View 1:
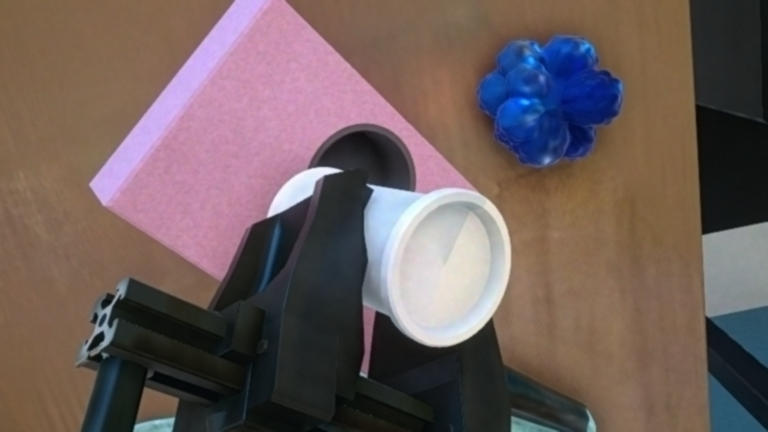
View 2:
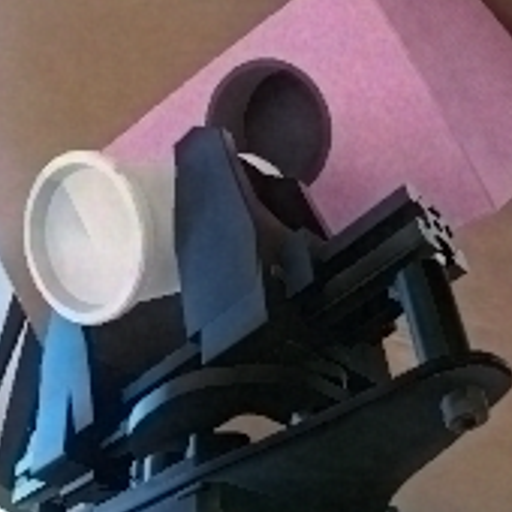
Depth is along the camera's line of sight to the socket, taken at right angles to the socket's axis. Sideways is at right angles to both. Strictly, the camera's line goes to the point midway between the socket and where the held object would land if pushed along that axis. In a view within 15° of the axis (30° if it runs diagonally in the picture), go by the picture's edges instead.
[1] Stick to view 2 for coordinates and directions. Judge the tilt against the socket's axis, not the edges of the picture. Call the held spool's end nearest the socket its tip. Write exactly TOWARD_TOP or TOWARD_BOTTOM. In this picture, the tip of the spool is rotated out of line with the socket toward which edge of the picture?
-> TOWARD_BOTTOM

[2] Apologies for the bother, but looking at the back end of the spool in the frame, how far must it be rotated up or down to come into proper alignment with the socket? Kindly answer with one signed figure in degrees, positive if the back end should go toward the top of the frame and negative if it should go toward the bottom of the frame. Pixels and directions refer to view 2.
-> -6°

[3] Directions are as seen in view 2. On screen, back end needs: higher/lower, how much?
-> Lower, 6°

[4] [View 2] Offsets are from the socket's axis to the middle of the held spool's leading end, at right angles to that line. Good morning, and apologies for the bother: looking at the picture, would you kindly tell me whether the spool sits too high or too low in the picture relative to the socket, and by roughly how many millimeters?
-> Too low, by 19 mm

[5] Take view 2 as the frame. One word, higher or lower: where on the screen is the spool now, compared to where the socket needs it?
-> lower

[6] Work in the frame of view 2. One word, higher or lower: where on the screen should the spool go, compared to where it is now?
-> higher

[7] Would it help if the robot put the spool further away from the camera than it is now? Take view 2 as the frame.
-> No

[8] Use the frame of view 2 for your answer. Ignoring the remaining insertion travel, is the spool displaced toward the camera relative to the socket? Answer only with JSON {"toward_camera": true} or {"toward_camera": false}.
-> {"toward_camera": false}
